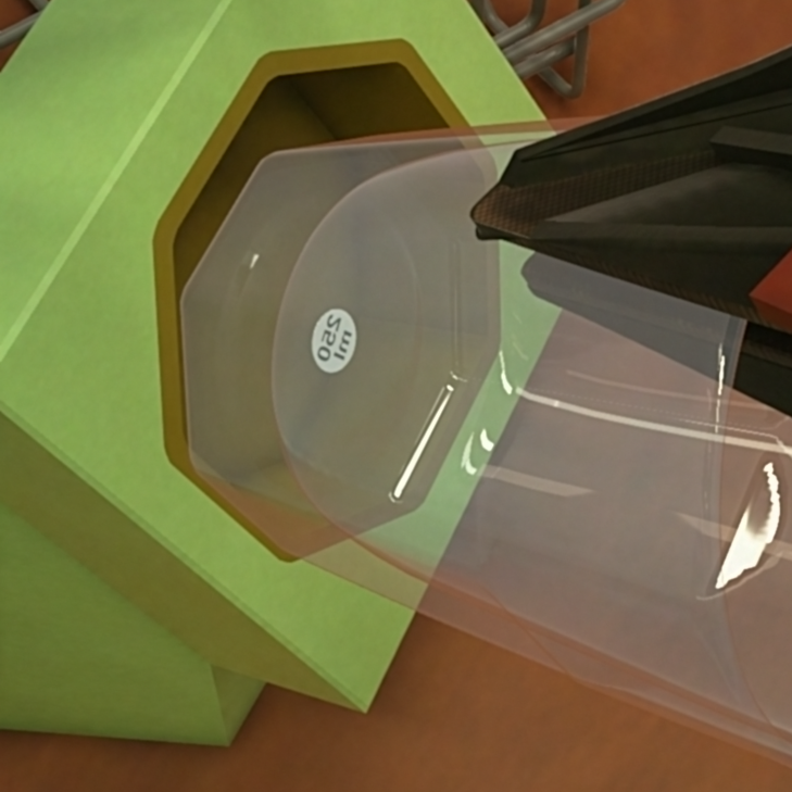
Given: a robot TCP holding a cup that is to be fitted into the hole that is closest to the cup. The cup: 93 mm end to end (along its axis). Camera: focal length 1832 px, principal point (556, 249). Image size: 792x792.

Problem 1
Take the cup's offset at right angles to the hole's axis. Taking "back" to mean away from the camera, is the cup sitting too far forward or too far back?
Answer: too far forward
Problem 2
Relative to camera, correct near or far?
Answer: Far
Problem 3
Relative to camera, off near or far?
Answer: Near
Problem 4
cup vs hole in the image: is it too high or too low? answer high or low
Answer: low
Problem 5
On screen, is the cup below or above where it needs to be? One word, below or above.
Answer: below
